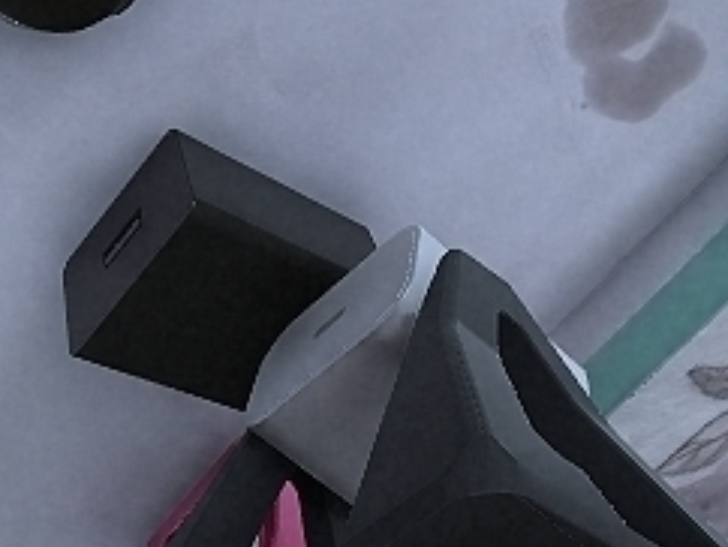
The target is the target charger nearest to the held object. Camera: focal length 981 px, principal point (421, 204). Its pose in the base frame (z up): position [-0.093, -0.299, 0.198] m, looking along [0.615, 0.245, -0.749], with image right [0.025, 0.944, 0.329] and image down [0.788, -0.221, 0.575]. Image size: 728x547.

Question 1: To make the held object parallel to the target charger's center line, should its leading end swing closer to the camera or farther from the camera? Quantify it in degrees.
closer, 14 deg
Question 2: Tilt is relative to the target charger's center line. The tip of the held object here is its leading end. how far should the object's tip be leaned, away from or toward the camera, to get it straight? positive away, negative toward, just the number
-14°
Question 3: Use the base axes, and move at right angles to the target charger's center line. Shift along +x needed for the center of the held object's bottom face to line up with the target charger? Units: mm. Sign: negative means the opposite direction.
1.0
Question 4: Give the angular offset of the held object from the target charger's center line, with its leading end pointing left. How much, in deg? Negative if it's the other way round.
-21
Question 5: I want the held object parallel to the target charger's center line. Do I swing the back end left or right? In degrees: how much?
right, 21 deg
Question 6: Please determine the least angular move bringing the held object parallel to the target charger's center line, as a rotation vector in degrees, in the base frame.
[-23, 9, 0]
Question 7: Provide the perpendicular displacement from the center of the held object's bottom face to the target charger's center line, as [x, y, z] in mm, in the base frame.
[1.0, -31.2, 0.0]
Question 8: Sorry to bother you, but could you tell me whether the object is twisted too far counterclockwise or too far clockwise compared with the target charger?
Clockwise
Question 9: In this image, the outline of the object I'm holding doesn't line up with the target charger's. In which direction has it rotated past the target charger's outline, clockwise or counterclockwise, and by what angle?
Clockwise, 2°.
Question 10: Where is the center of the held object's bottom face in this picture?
(424, 345)
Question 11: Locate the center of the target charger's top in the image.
(245, 330)
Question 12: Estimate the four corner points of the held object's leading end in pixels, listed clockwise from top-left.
(281, 330), (408, 220), (569, 361), (438, 454)
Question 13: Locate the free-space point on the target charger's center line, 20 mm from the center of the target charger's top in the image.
(267, 405)
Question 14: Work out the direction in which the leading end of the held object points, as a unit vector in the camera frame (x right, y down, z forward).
[0.07, -0.48, 0.87]
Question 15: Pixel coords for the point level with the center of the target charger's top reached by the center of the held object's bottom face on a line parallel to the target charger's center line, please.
(396, 288)
